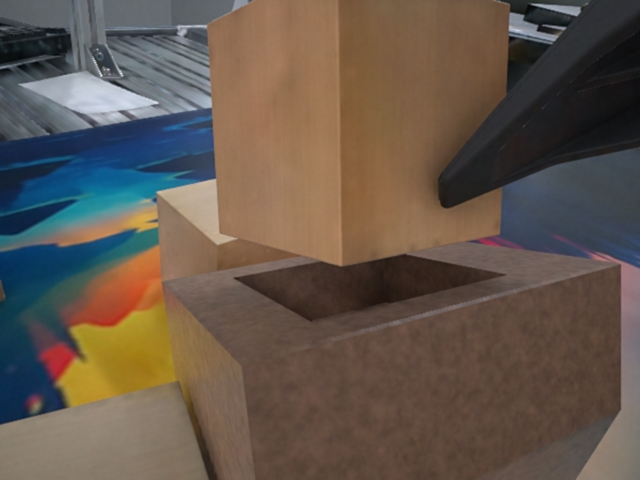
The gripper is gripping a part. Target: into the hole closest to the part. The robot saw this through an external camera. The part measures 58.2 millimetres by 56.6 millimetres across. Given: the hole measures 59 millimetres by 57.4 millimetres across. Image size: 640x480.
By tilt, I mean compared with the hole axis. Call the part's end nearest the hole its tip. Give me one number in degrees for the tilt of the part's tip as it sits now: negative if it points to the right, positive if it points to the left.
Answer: +4°

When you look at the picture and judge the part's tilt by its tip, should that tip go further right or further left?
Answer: The tip should go further right.
